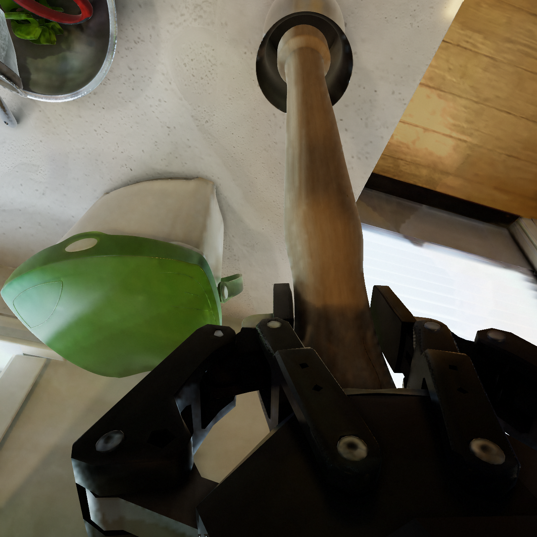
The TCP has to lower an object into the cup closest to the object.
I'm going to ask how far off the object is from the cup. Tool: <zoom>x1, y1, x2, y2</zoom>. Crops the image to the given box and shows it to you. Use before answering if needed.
<zoom>210, 0, 430, 220</zoom>
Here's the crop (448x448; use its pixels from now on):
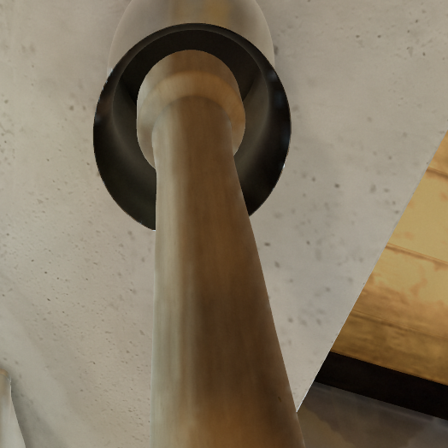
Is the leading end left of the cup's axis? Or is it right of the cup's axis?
Left
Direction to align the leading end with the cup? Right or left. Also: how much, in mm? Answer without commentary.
Right, 2.5 mm
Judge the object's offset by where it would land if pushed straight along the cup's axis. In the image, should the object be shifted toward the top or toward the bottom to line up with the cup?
Toward the bottom
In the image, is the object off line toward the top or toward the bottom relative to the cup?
Toward the top
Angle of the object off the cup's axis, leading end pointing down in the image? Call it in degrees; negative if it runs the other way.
-12
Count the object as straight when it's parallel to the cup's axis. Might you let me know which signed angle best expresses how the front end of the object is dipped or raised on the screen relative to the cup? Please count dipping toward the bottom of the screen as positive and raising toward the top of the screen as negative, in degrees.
-12°
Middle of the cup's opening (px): (191,139)
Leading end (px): (187,104)
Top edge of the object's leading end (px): (191,47)
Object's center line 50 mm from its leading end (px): (195,174)
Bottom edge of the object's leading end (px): (184,154)
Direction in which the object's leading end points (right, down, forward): [0.00, -0.82, 0.57]
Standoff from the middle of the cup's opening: 10.2 mm
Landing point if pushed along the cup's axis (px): (187,97)
